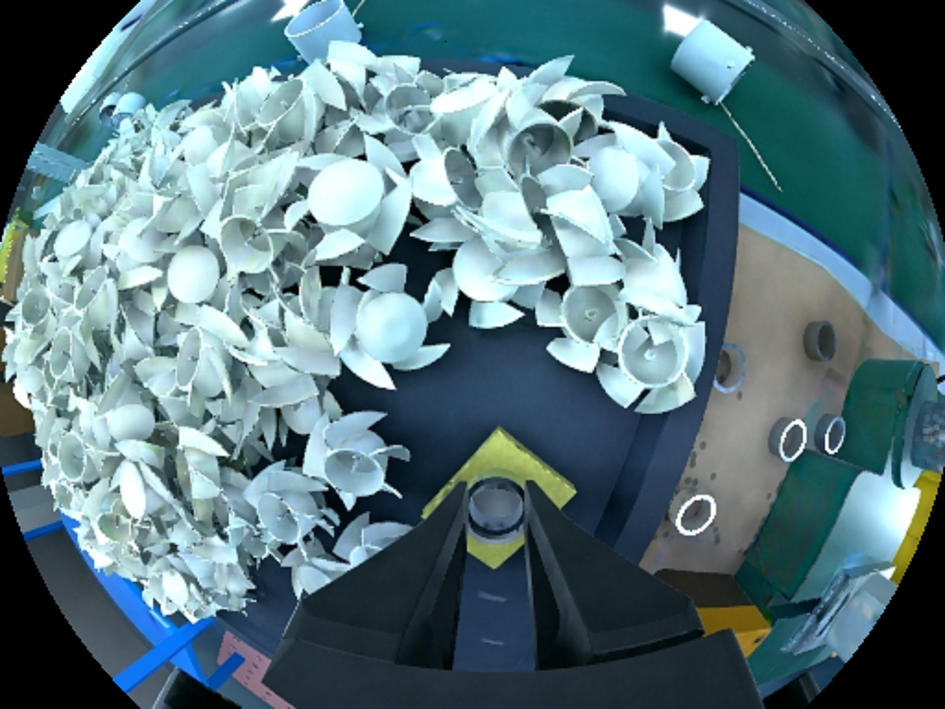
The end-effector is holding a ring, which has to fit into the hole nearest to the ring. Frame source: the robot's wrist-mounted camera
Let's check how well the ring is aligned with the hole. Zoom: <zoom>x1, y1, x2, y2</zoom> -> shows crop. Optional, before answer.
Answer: <zoom>400, 360, 610, 570</zoom>
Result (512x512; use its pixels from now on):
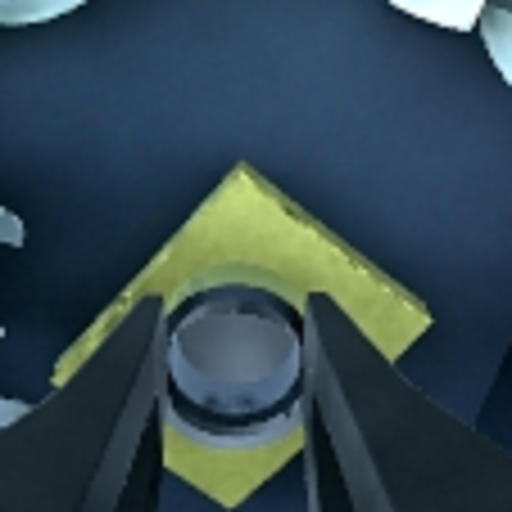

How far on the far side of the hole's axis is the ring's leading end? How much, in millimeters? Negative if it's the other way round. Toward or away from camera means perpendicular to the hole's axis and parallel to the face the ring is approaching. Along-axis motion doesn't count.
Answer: -11.9

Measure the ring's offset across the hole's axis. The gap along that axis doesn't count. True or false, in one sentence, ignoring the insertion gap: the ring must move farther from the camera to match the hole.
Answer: True, it must move farther from the camera.

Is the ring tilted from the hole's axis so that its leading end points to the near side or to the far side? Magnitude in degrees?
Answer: Far side, 4°

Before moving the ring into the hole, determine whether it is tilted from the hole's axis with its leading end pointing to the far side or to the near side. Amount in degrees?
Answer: Far side, 4°

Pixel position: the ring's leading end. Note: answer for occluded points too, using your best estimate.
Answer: [236, 331]

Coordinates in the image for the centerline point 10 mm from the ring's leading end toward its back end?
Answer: [234, 355]

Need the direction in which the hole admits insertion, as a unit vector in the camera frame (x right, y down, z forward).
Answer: [0.12, -0.01, 0.99]

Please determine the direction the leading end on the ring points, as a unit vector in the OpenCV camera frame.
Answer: [0.10, 0.05, 0.99]

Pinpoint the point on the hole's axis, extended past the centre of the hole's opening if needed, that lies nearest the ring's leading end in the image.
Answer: [230, 394]

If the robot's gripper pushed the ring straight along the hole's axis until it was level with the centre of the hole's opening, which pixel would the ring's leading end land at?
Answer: [238, 316]
